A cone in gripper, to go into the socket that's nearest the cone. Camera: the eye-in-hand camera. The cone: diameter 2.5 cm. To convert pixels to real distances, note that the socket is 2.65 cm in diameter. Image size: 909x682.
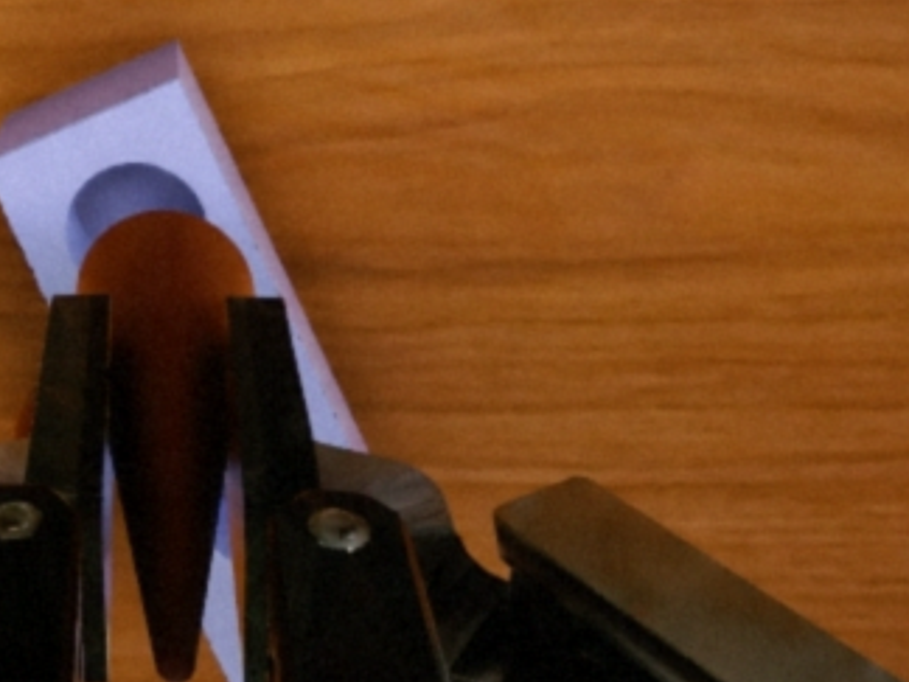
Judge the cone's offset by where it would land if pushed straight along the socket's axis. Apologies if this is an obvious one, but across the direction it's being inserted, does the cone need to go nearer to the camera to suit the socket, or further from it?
further
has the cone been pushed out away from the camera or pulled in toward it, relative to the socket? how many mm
pulled in toward the camera, 11 mm
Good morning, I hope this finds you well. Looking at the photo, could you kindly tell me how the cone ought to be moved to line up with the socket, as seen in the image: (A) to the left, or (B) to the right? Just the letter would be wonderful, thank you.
A
